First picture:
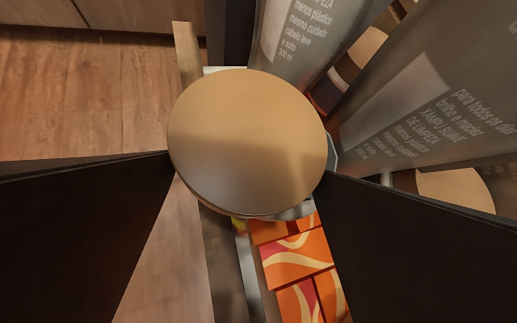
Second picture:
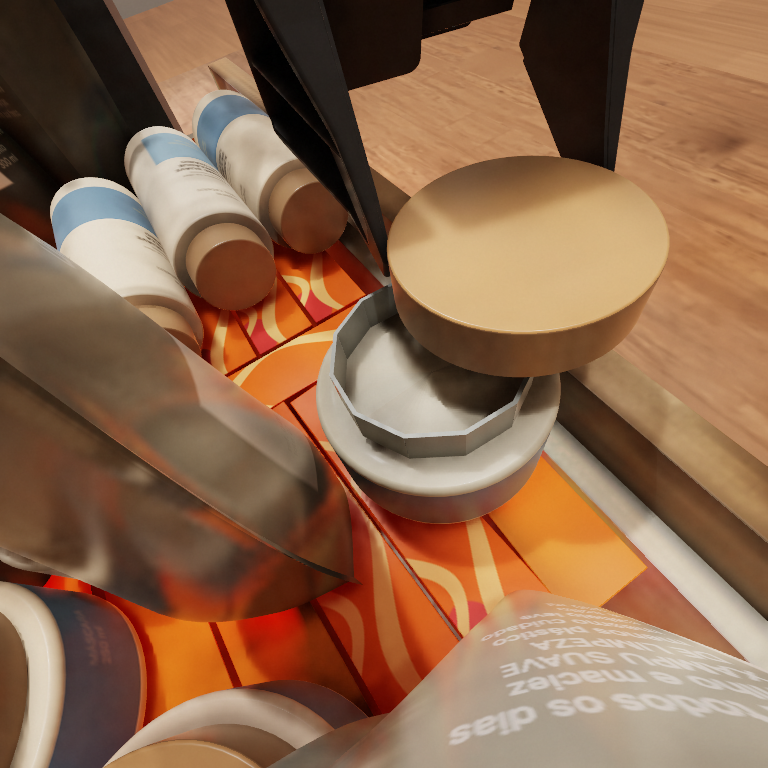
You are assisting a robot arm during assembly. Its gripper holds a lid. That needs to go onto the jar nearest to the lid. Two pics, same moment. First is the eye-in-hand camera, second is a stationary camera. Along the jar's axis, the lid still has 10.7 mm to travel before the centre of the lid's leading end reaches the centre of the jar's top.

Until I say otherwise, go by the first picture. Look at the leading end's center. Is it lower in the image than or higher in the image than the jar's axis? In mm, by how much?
Lower, 5.5 mm
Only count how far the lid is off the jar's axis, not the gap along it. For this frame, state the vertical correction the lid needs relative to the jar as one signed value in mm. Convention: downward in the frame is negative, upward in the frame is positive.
+5.5 mm
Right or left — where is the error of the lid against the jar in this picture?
Left
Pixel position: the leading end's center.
(248, 147)
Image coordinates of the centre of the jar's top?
(292, 150)
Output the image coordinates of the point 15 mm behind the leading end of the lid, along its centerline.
(253, 135)
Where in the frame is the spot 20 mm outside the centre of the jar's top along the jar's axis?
(306, 137)
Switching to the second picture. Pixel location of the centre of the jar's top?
(428, 344)
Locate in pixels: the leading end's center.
(511, 279)
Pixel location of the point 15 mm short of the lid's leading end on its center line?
(516, 241)
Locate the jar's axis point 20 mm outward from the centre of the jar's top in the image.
(424, 302)
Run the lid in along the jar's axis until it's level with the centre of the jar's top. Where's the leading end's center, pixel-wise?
(508, 302)
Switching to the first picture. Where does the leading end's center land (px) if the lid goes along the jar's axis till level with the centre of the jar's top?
(245, 154)
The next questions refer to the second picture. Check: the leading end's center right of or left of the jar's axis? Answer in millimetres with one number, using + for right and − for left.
26.1
